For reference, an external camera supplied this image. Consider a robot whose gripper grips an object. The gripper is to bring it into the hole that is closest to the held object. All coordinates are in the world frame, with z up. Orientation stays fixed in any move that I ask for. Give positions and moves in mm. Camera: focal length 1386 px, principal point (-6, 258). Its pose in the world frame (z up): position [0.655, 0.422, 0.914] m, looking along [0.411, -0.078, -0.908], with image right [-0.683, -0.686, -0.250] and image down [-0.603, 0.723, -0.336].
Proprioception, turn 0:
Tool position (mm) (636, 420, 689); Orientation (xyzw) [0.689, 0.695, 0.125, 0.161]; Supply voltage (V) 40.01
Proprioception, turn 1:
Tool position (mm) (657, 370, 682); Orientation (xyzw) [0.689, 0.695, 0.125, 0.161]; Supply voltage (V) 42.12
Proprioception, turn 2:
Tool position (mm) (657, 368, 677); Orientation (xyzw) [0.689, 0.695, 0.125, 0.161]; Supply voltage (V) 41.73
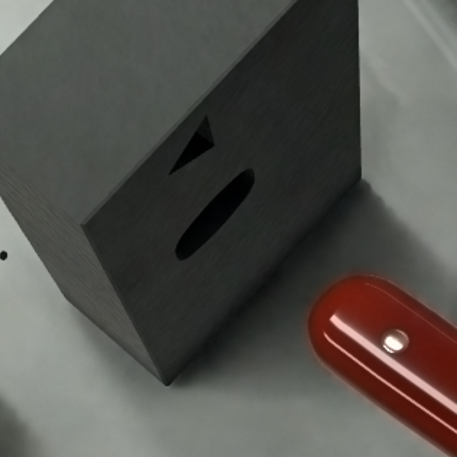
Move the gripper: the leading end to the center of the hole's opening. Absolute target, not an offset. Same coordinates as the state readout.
(682, 368, 677)
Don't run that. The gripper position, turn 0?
(636, 420, 689)
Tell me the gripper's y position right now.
368 mm
